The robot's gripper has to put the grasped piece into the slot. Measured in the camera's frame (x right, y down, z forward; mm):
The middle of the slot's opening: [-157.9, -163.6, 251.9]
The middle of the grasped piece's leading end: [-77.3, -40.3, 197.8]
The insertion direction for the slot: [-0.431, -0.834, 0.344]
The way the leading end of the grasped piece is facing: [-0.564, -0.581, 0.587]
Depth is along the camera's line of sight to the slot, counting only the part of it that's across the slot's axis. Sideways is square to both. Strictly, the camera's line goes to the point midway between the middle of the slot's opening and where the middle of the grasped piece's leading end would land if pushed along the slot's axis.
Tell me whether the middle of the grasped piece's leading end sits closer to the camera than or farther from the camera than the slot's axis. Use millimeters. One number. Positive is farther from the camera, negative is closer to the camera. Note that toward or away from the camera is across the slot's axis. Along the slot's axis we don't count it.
-5.4
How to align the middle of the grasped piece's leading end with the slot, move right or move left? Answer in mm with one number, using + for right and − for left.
-14.0
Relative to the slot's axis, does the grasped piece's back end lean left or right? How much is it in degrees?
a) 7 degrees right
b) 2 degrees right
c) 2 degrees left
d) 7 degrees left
a
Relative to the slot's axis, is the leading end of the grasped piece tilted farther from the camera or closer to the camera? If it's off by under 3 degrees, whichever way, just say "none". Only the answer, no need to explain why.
farther
